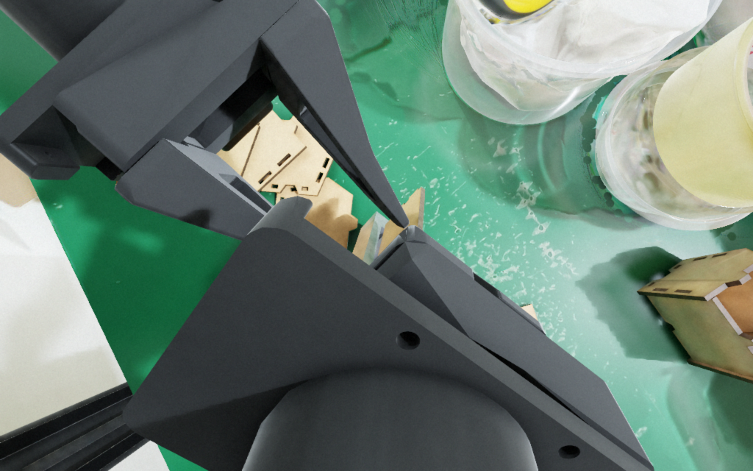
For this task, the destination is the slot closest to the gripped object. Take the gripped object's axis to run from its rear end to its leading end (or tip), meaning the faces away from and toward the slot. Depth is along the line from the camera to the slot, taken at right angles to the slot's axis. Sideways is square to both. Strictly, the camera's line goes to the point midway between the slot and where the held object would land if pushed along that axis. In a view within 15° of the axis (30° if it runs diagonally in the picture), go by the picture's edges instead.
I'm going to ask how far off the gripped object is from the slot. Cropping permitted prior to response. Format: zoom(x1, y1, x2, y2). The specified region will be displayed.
zoom(310, 180, 460, 330)
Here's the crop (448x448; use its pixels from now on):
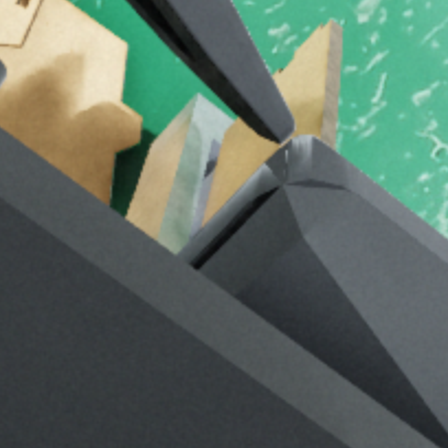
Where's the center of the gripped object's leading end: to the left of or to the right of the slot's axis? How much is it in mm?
0.0 mm
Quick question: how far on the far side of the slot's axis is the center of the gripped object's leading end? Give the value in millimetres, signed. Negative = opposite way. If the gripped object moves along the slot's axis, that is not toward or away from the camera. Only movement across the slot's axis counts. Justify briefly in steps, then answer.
Leading end at (212, 211), slot at (205, 219)
Gap along the axis ≈ 5.6 mm
Pushed straight in, it lands at (192, 231)
Its miss has a component of 18.0 px to the near side
Scale that way ≈ 2.59 px/mm
Offset = 18.0 / 2.59 = 6.9 mm
Final answer: -6.9
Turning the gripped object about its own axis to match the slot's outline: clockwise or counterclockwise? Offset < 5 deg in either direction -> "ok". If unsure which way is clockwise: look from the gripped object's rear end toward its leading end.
ok
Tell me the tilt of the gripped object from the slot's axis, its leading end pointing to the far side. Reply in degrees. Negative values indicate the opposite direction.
3
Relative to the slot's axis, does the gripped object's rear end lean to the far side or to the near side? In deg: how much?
near side, 3 deg
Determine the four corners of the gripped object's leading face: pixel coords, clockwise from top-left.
(224, 131), (236, 140), (197, 311), (183, 301)
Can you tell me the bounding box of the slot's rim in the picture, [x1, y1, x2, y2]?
[172, 137, 230, 325]
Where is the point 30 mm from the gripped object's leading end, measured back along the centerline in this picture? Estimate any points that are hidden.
(327, 94)
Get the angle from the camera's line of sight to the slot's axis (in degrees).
63 deg
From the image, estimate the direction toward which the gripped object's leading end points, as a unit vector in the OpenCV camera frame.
[-0.61, 0.64, 0.48]
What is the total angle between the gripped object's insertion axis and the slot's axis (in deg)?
3 deg
